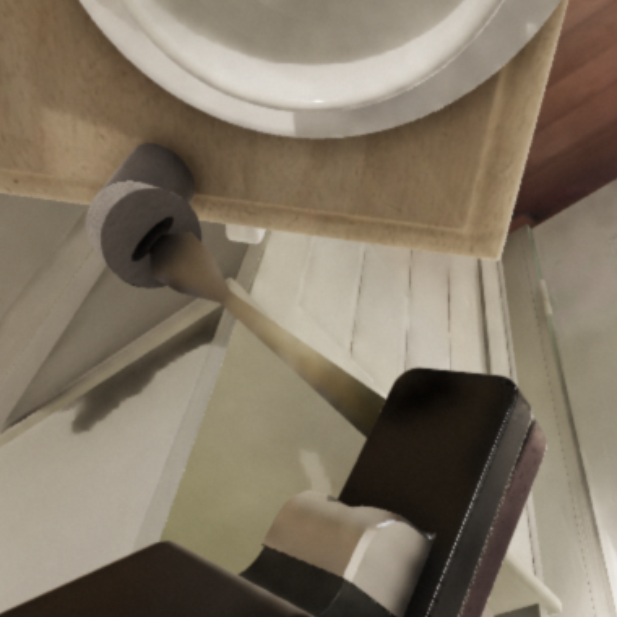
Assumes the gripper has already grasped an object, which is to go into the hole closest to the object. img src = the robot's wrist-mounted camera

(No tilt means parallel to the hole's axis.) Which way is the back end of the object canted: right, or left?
It's canted right.
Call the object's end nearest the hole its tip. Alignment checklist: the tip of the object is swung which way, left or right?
left
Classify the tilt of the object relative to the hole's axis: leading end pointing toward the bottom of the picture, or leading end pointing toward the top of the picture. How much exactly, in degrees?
Up, 6°
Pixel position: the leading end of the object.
[157, 242]
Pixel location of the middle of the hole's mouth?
[152, 238]
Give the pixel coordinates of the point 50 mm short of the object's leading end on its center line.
[208, 284]
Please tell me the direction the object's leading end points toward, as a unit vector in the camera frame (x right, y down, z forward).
[-0.44, -0.25, 0.86]
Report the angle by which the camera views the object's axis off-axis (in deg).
21°
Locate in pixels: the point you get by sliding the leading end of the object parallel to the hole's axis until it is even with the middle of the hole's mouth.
[156, 242]
